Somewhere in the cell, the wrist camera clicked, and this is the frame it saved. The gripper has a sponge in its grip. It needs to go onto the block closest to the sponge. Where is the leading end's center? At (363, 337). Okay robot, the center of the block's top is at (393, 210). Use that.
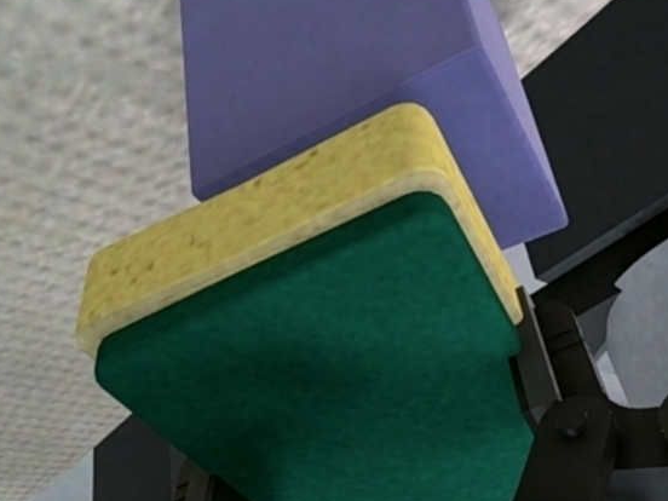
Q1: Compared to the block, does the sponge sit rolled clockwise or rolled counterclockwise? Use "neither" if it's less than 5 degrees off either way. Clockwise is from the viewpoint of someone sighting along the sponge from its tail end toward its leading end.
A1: neither

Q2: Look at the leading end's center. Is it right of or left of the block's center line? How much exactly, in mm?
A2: left, 12.3 mm

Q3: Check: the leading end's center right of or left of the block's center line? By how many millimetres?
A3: left, 12.3 mm

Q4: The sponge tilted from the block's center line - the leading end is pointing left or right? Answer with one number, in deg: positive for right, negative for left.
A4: 1

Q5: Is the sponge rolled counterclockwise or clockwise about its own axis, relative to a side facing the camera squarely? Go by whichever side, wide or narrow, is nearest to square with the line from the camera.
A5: counterclockwise

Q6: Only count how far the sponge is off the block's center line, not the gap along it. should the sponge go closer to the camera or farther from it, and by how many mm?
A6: closer to the camera, 4.7 mm

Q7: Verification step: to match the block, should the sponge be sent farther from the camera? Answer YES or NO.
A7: NO

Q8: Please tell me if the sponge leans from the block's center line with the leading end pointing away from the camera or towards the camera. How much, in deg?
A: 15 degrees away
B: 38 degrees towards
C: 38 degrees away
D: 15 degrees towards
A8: A

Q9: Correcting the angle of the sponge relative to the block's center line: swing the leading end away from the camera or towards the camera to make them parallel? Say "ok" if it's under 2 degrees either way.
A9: towards

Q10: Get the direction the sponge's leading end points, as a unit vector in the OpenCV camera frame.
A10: [-0.11, -0.70, 0.71]

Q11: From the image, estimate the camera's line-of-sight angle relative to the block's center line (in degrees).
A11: 55 degrees

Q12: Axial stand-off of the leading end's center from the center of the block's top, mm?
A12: 29.6 mm

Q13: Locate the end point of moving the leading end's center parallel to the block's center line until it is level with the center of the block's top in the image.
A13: (345, 231)
